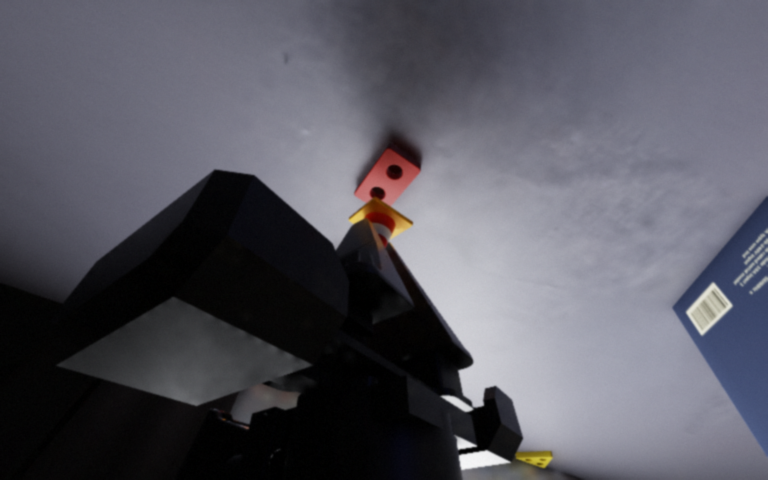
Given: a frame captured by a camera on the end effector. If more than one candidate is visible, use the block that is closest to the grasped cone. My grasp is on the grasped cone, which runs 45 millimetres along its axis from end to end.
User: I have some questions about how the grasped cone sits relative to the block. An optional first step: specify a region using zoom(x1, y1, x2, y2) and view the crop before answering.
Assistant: zoom(310, 90, 480, 260)
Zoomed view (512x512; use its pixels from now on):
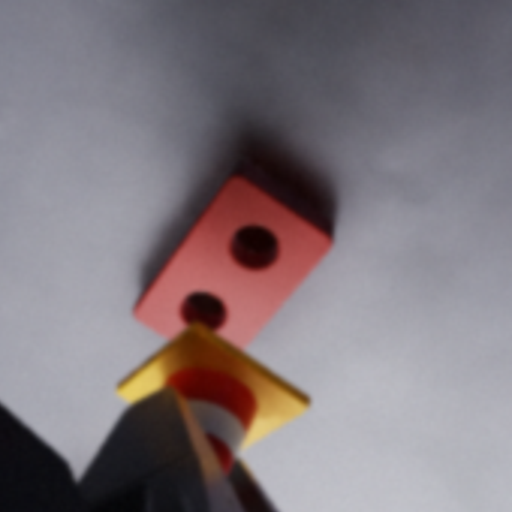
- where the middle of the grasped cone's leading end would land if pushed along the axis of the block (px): (235, 309)
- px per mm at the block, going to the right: 4.7
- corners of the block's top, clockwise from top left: (232, 169), (337, 241), (225, 375), (129, 316)
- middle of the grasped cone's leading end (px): (212, 390)

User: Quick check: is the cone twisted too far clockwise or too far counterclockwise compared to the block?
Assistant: clockwise
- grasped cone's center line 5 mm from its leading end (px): (207, 410)

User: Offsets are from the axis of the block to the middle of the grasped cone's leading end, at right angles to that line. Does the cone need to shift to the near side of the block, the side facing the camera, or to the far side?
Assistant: near

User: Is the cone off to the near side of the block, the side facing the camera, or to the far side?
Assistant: far

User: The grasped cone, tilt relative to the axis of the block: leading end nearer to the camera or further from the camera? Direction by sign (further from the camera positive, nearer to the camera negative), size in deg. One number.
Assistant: -14
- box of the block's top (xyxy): [129, 169, 337, 375]
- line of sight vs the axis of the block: 32°
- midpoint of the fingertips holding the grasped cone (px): (192, 433)
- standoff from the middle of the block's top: 0.029 m

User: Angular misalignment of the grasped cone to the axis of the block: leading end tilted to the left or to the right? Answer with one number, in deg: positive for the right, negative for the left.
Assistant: 0

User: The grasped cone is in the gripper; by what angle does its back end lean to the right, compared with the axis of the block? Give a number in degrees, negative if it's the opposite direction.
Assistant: 0
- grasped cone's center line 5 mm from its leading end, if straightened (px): (208, 406)
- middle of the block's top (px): (228, 280)
